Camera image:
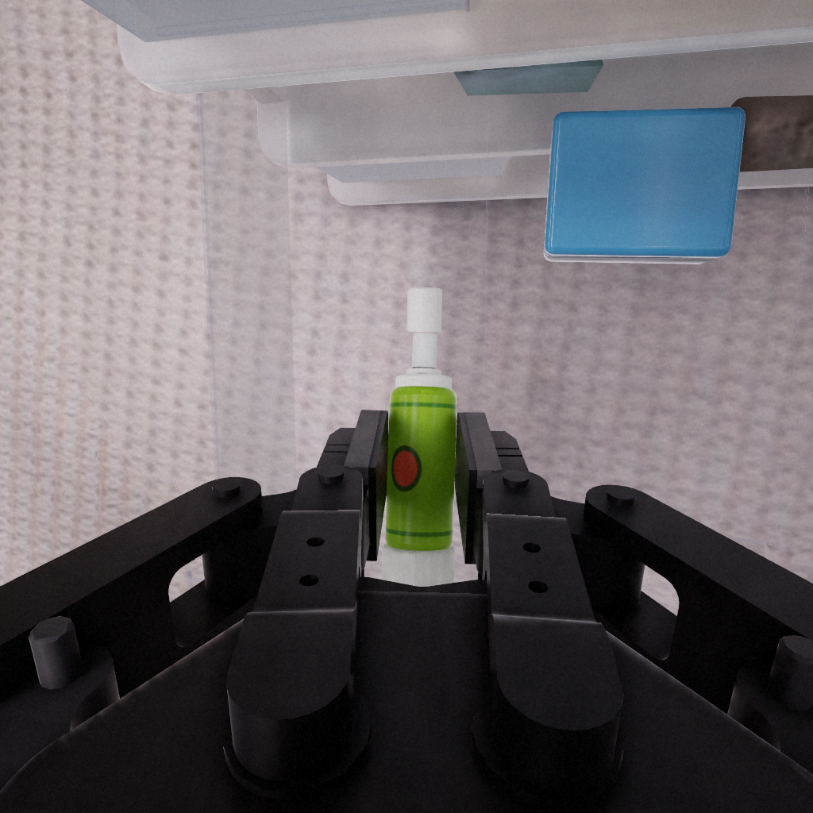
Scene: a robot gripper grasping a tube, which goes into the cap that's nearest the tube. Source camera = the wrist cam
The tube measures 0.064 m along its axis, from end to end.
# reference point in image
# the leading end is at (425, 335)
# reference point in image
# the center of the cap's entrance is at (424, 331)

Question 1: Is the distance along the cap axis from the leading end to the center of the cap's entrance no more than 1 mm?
yes
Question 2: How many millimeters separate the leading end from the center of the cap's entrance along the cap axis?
0.9 mm
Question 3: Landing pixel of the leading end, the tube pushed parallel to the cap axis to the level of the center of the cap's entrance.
(425, 331)
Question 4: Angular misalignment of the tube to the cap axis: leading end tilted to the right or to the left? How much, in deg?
1 degree right
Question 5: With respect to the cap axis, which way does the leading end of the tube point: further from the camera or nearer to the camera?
further
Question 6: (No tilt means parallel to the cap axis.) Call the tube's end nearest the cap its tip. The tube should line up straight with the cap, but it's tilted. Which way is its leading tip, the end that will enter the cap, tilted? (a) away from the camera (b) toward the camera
a
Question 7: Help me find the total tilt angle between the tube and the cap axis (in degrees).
12
